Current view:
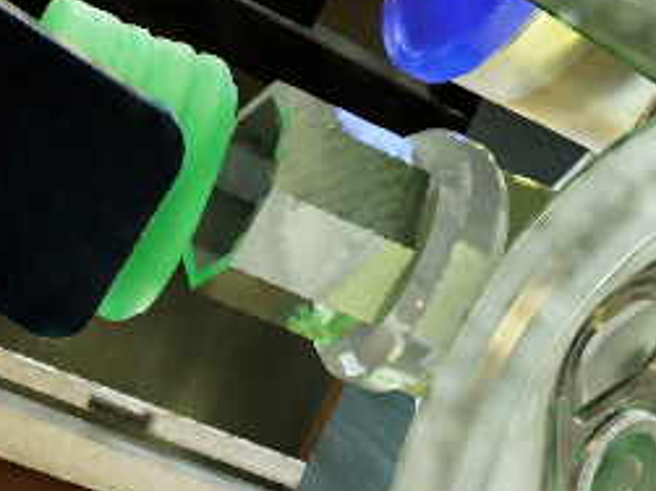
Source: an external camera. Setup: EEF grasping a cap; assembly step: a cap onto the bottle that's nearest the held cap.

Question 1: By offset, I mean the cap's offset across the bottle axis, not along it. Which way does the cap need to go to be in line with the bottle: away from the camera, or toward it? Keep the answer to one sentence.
It needs to go toward the camera.
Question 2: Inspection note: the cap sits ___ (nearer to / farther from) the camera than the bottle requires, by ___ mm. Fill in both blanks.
Farther from, 2 mm
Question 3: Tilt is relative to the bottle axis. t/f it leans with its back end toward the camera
false
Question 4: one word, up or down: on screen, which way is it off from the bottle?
down
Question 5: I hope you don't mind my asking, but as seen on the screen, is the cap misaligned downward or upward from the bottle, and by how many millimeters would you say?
Downward, 3 mm
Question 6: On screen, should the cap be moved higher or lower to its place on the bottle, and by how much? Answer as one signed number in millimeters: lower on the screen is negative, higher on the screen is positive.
+3 mm
